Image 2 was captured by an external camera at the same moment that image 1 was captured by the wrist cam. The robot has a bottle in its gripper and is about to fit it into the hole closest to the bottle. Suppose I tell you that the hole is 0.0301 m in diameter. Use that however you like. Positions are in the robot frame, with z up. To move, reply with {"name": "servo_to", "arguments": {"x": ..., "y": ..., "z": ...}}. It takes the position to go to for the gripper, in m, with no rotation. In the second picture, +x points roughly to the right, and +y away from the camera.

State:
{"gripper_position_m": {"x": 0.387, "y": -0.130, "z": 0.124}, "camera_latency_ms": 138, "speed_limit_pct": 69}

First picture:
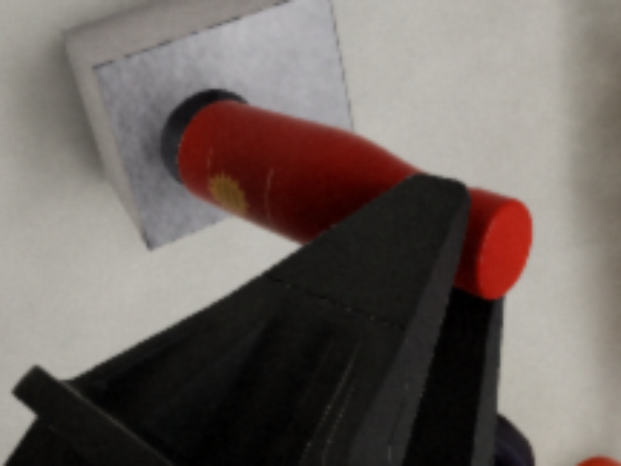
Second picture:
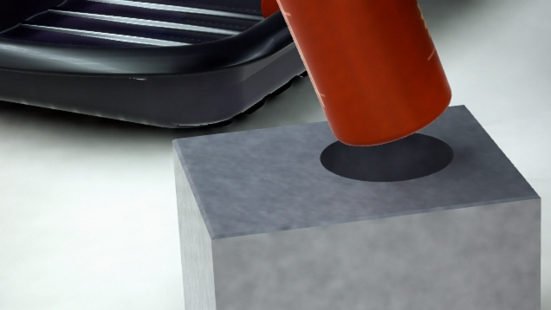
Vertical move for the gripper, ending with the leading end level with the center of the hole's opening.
{"name": "servo_to", "arguments": {"x": 0.387, "y": -0.130, "z": 0.115}}

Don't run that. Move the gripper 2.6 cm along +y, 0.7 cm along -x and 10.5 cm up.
{"name": "servo_to", "arguments": {"x": 0.380, "y": -0.104, "z": 0.229}}
